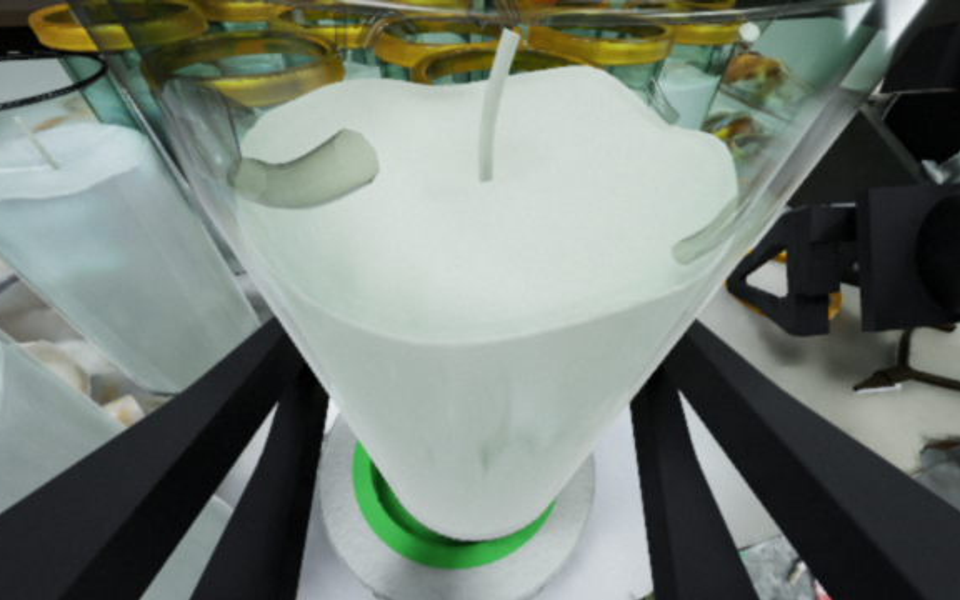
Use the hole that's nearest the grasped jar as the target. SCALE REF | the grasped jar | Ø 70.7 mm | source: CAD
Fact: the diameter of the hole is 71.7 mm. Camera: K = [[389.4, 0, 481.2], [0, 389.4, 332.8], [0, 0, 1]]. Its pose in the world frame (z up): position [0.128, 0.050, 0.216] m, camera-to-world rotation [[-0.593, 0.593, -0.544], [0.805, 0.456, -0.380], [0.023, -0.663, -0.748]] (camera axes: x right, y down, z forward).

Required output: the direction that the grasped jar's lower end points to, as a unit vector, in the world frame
[-0.09, -0.07, -0.99]

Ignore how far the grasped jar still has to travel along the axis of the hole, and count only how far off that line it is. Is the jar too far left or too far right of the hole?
right

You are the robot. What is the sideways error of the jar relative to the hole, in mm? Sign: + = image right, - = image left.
+7.1 mm

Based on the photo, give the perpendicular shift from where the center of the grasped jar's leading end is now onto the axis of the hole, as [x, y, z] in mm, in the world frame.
[3.0, -6.7, 0.0]

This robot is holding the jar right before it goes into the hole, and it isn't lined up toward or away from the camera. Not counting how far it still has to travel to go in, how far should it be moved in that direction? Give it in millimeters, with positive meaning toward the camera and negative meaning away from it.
-1.8 mm

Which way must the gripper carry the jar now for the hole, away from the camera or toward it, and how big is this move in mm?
Away from the camera, 1.8 mm.

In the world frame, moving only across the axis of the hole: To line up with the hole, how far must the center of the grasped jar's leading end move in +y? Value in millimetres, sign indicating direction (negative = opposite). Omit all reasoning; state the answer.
-6.7

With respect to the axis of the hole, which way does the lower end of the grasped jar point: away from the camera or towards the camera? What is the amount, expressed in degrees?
7° away

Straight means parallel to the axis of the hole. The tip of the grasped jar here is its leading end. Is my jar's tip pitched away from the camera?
Yes.

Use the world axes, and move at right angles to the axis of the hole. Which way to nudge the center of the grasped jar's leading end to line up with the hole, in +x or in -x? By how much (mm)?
3.0 mm +x
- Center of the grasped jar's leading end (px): (476, 438)
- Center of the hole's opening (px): (458, 450)
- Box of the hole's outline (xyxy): [370, 379, 545, 546]
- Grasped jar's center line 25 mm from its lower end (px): (477, 412)
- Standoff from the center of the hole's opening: 13.7 mm
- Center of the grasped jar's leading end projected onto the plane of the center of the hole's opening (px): (475, 454)
